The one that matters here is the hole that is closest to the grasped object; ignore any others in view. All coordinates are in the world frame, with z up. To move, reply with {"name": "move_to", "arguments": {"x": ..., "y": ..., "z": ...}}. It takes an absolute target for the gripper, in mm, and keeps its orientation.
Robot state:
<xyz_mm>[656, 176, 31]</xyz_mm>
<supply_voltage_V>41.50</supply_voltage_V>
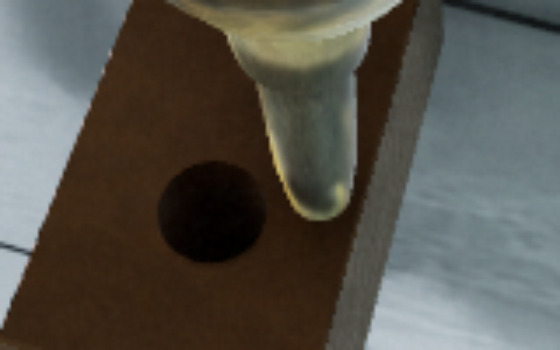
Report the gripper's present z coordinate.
31 mm
